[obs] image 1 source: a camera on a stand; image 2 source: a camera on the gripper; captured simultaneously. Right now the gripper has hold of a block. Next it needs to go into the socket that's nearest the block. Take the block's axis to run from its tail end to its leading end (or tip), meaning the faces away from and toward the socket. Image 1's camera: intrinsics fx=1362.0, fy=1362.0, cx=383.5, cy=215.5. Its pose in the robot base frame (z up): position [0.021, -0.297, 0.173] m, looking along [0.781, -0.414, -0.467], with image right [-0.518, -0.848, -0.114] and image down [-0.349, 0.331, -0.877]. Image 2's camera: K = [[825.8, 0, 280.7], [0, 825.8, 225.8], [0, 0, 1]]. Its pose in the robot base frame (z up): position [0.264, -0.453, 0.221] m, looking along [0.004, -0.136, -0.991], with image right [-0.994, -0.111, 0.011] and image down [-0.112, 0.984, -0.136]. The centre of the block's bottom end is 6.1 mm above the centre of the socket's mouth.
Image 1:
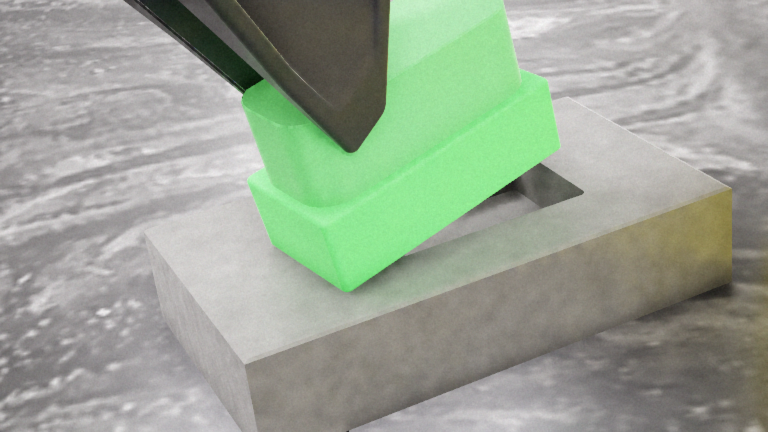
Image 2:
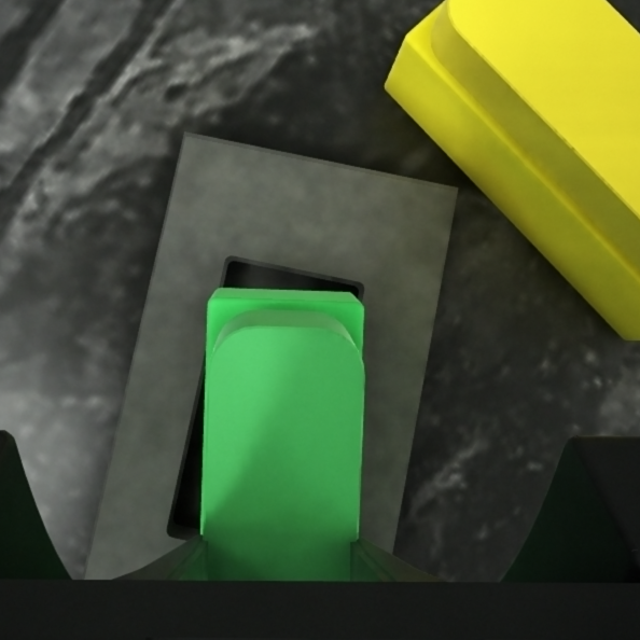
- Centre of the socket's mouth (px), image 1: (427, 207)
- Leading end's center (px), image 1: (416, 194)
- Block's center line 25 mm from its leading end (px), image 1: (389, 102)
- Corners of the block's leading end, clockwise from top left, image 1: (269, 243), (476, 109), (563, 146), (347, 294)
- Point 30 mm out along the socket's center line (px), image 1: (413, 88)
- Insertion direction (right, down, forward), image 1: [0.11, 0.88, 0.47]
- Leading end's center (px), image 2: (279, 429)
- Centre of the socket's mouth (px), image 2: (267, 406)
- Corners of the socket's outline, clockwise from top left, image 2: (226, 254), (365, 283), (310, 567), (164, 536)
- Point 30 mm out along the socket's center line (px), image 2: (266, 419)
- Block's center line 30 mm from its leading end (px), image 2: (281, 476)
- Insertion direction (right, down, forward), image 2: [-0.01, 0.14, 0.99]
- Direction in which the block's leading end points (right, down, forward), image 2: [-0.02, -0.05, 1.00]
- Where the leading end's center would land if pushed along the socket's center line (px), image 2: (279, 426)
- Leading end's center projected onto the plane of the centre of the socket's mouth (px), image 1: (419, 218)
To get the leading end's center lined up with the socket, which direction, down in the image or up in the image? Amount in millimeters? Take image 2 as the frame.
Up, 4.5 mm
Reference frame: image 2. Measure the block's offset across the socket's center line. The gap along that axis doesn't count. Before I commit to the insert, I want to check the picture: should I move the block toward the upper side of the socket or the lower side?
Move it toward the upper side in the picture.
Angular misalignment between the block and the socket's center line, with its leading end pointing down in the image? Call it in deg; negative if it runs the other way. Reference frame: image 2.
-11
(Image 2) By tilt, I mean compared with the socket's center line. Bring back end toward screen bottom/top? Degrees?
Toward screen top, 11°
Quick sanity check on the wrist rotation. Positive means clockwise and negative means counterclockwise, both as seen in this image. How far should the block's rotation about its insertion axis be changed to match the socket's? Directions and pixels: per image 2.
10°
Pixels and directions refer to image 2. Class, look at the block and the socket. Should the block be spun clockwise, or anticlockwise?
clockwise
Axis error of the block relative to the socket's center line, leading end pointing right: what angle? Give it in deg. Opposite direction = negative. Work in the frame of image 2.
0
